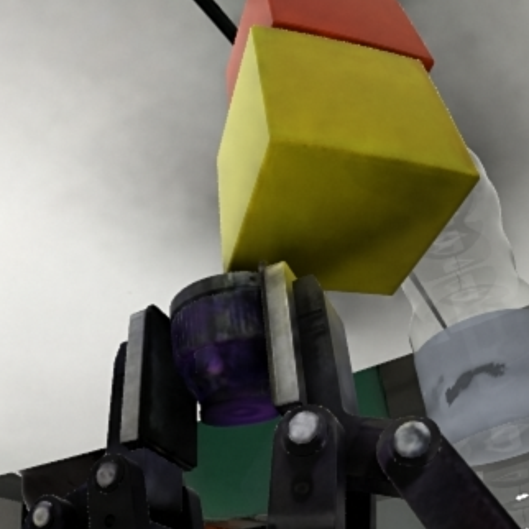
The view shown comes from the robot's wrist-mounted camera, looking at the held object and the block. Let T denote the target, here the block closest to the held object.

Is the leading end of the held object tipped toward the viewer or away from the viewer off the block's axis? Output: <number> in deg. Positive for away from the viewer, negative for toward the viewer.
-4
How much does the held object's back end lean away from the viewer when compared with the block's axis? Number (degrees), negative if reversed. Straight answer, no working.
4
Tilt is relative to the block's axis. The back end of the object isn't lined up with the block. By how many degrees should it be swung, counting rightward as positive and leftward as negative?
-2°
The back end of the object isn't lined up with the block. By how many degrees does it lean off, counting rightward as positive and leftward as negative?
+2°
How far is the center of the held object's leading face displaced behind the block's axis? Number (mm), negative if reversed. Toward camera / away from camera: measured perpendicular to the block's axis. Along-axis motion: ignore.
15.5
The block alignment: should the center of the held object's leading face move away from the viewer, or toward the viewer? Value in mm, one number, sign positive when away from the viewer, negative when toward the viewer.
-15.5
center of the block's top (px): (345, 233)
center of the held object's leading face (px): (231, 304)
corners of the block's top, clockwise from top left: (270, 138), (484, 177), (393, 297), (222, 285)
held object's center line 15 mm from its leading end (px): (238, 358)
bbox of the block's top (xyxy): [222, 138, 484, 297]
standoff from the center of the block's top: 5.5 mm
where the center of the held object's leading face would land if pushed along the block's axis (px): (230, 287)
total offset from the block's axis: 34.0 mm
